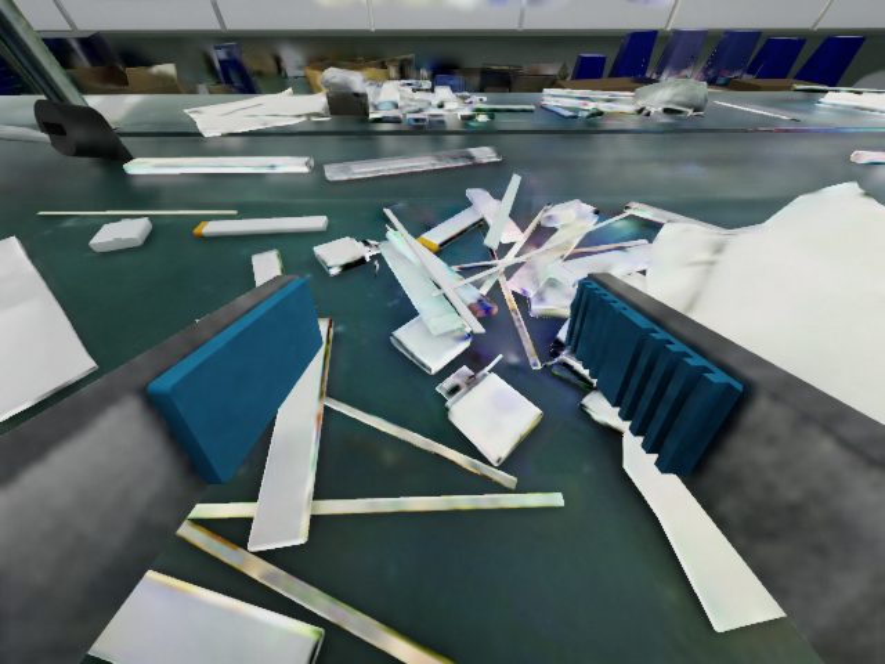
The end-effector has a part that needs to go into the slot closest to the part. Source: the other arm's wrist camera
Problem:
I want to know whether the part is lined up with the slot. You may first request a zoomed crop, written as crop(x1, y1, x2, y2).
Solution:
crop(0, 50, 150, 200)
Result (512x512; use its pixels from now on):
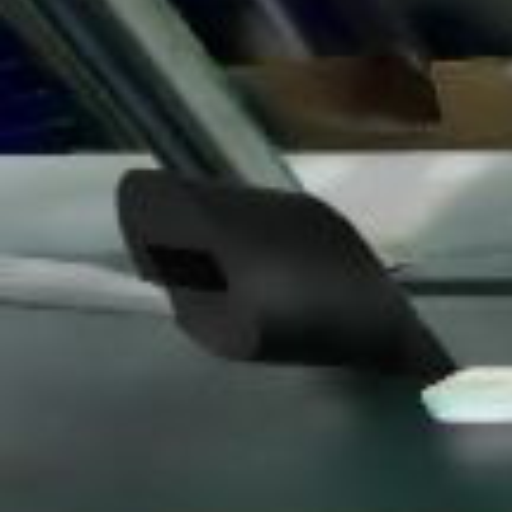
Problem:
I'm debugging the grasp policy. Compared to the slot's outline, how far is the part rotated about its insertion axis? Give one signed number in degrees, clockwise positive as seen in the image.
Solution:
8°
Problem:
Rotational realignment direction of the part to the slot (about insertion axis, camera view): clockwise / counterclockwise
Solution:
counterclockwise
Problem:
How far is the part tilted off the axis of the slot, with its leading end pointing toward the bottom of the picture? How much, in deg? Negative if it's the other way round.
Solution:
+1
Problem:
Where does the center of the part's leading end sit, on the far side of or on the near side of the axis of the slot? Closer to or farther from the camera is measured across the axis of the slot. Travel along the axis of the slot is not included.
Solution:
Near side
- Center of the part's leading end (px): (133, 293)
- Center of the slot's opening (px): (187, 268)
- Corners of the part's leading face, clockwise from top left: (87, 263), (165, 289), (178, 322), (101, 296)
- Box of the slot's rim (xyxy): [147, 244, 228, 292]
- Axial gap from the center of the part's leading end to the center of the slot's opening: 2.7 cm
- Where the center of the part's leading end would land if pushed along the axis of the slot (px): (224, 300)
